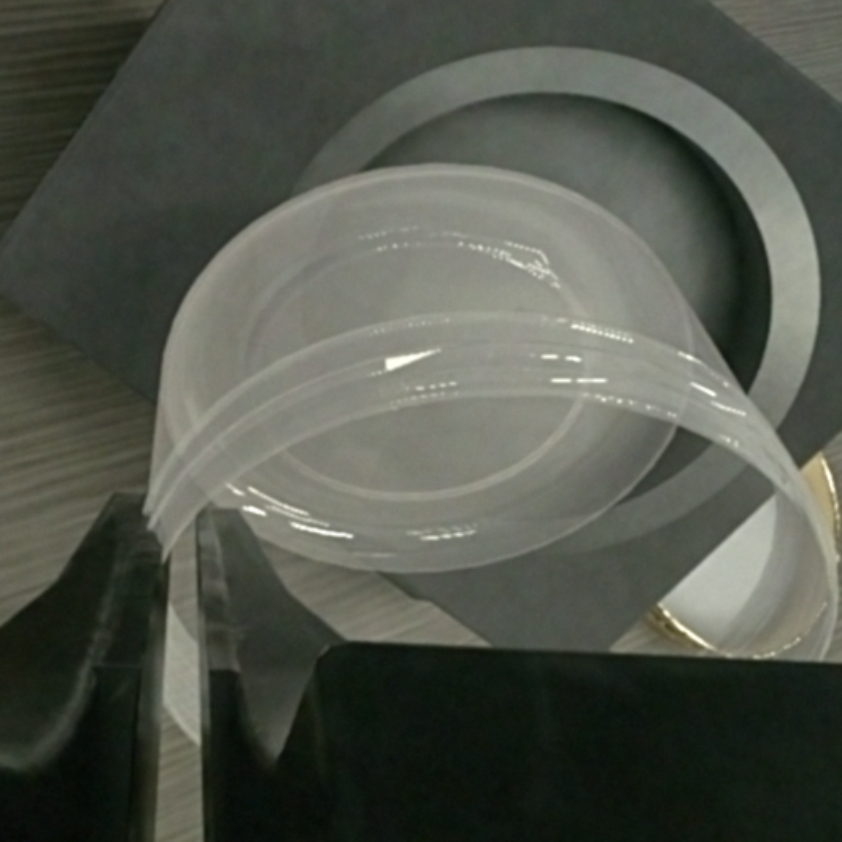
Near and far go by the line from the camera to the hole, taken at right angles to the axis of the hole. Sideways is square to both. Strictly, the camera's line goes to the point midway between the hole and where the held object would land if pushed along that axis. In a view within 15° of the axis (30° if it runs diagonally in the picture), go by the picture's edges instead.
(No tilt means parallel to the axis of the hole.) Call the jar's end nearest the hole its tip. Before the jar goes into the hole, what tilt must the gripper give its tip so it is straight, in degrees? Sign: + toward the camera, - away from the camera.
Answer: -16.2°
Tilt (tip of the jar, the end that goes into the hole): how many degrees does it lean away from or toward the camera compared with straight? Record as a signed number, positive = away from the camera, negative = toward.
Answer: -16.2°
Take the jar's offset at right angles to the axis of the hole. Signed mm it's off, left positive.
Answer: 21.0 mm
